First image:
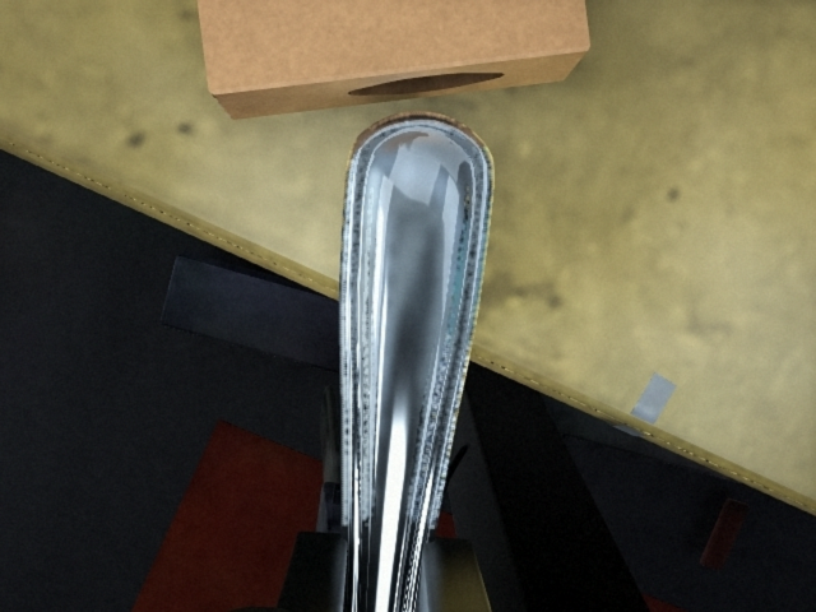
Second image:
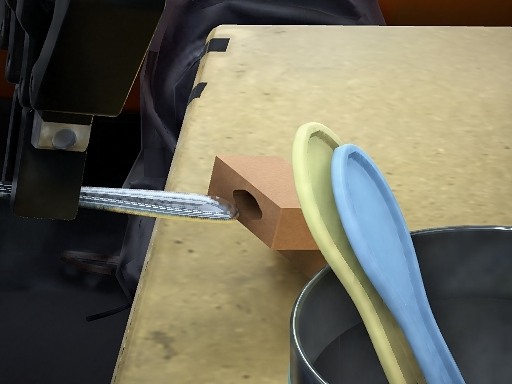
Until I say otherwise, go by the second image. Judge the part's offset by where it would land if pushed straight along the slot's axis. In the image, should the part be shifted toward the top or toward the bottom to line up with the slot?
Toward the top

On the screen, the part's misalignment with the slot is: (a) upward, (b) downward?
(b) downward

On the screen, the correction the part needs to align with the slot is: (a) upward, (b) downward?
(a) upward

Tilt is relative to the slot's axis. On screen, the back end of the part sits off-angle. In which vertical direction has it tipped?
Up

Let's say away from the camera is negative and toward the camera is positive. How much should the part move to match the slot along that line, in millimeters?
+1.2 mm

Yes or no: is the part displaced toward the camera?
No

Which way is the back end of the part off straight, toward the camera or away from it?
Away from the camera, by 12°.

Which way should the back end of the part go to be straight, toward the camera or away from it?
Toward the camera, by 12°.

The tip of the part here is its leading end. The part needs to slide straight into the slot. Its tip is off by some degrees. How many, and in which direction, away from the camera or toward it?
12 degrees, toward the camera.
